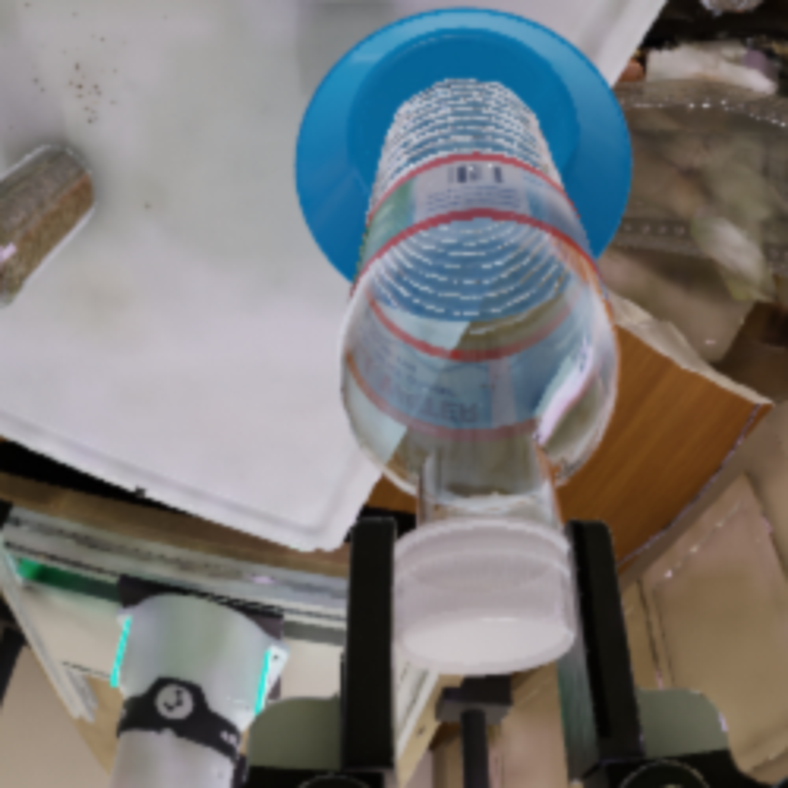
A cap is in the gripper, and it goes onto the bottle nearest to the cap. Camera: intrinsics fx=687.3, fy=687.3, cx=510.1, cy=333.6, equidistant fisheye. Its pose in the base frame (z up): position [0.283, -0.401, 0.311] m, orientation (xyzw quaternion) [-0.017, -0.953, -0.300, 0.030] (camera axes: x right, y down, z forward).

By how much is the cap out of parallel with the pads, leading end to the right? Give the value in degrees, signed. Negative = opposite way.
0
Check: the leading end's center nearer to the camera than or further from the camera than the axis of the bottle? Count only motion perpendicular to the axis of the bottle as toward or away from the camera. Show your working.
Leading end at (479, 560), bottle at (490, 542)
Gap along the axis ≈ 7.7 mm
Pushed straight on, it lands at (477, 523)
Its miss has a component of 19.7 px nearer to the camera
Scale that way ≈ 3.73 px/mm
Offset = 19.7 / 3.73 = 5.3 mm
Answer: Nearer
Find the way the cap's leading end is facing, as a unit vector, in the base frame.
[0.01, -0.16, -0.99]
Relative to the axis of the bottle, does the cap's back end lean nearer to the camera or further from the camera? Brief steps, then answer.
If it were straight, the cap would be seen about 54° from end-on
It's seen about 63° from end-on
Its back end leans 63 - 54 = 9° further from the camera, so its leading end points nearer to the camera
Answer: Further
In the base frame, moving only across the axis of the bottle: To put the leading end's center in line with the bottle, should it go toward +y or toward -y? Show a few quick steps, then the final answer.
Move to the right ≈ 1.9 mm, along [-1.00, 0.01, 0.00]
Move further from the camera ≈ 5.3 mm, along [0.01, 1.00, 0.00]
y: 1.9 × 0.01 + 5.3 × 1.0 = 5.3 mm
Answer: +y
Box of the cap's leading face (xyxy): [387, 514, 571, 597]
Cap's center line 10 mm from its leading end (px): (483, 619)
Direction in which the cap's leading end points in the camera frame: [-0.08, -0.70, 0.71]
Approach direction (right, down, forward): [-0.07, -0.57, 0.82]
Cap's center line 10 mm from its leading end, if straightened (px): (482, 615)
